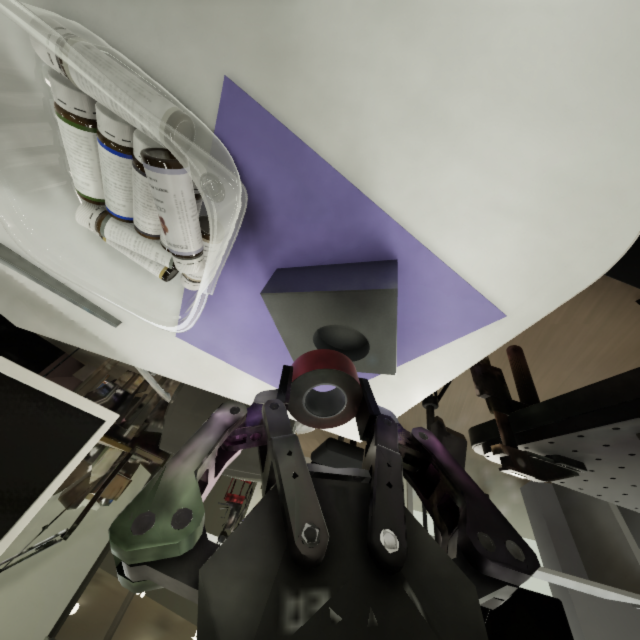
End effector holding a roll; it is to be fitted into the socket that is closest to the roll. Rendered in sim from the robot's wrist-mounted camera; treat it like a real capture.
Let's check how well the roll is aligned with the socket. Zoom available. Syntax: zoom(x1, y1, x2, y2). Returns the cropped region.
zoom(240, 280, 420, 460)
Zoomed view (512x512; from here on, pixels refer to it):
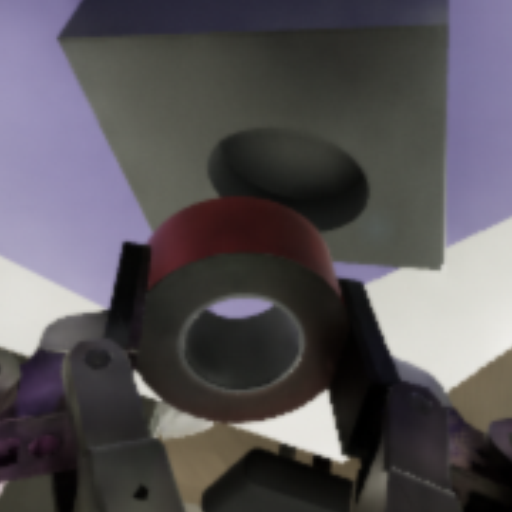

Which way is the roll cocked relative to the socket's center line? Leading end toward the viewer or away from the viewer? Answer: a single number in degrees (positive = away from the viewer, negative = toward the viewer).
+24

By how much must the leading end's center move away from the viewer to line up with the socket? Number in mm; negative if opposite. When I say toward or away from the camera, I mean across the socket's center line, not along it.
+10.1

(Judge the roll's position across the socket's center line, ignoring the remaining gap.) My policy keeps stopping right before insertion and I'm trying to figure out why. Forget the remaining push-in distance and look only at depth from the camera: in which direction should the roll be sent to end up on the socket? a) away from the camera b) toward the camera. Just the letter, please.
a

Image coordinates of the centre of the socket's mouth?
(285, 184)

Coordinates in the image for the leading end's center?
(235, 278)

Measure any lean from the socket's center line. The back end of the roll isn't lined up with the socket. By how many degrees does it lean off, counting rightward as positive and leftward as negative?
+12°

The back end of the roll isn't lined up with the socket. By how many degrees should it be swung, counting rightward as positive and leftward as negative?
-12°

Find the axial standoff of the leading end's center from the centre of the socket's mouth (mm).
43.0

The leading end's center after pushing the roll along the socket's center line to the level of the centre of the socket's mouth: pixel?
(266, 158)

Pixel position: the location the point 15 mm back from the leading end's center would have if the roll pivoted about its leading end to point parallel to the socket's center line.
(222, 330)

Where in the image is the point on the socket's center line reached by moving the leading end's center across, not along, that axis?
(259, 303)

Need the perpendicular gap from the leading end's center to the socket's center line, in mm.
12.8
